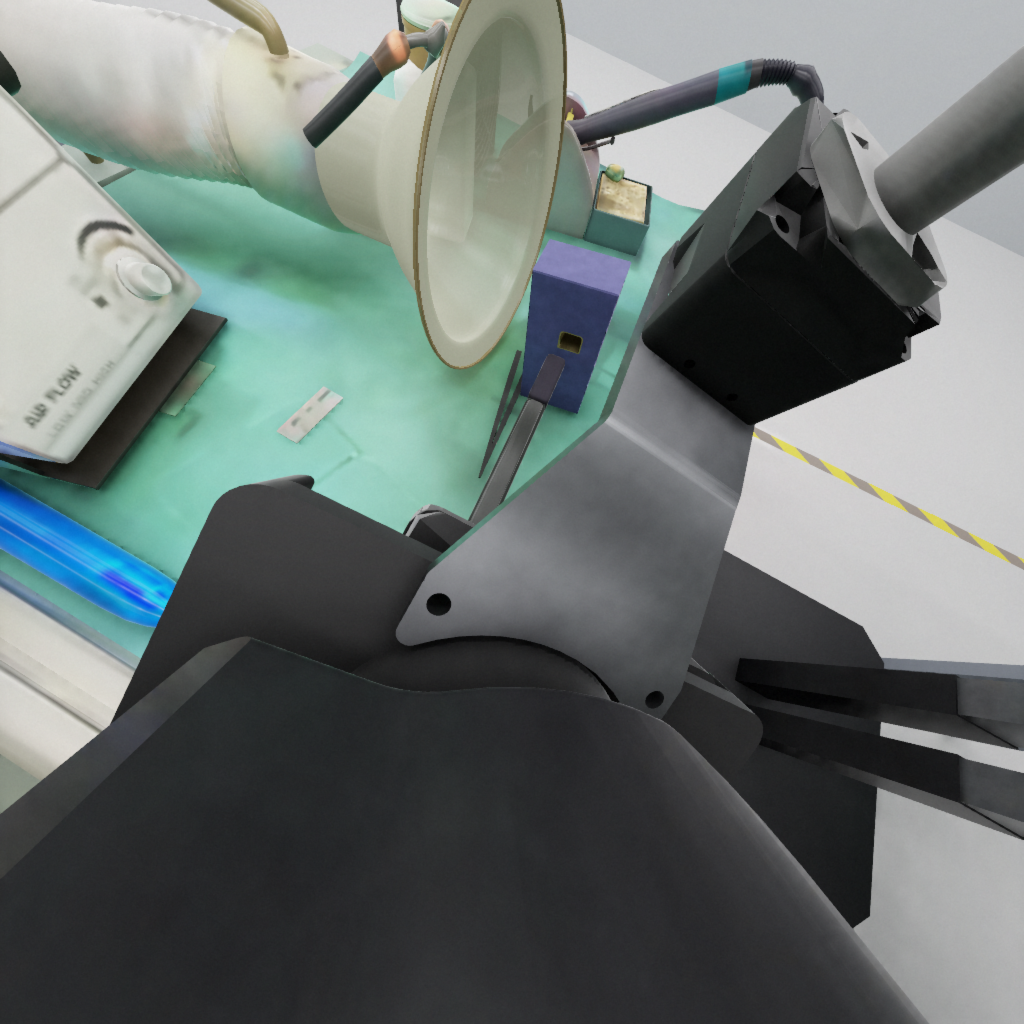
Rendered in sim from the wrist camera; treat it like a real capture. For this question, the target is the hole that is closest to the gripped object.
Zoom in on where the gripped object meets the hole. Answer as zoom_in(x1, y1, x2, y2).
zoom_in(500, 290, 620, 410)
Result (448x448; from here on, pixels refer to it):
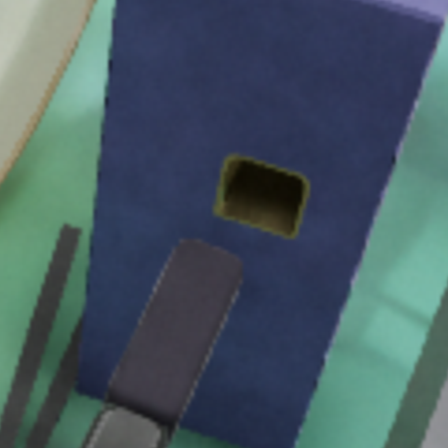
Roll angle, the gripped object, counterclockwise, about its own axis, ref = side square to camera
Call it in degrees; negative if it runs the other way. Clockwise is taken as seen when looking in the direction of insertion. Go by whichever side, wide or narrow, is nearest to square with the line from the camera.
4
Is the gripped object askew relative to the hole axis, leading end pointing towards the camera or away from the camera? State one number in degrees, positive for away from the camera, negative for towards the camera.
1
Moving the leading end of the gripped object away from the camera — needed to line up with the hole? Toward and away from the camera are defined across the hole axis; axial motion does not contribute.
Yes
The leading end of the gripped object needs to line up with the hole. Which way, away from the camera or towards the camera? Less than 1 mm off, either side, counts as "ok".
Away
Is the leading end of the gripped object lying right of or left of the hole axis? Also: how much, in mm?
3.5 mm left
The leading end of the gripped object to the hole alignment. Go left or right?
Right
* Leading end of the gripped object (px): [209, 265]
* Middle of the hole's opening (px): [261, 196]
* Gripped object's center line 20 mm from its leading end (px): [171, 347]
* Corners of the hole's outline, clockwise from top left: [229, 155], [307, 179], [291, 235], [217, 212]
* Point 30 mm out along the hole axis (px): [211, 313]
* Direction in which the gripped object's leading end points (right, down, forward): [0.37, -0.85, 0.38]
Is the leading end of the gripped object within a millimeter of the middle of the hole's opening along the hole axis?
No
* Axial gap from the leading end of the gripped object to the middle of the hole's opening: 24.3 mm
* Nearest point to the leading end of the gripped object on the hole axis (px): [221, 290]
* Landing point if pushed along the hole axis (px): [250, 170]
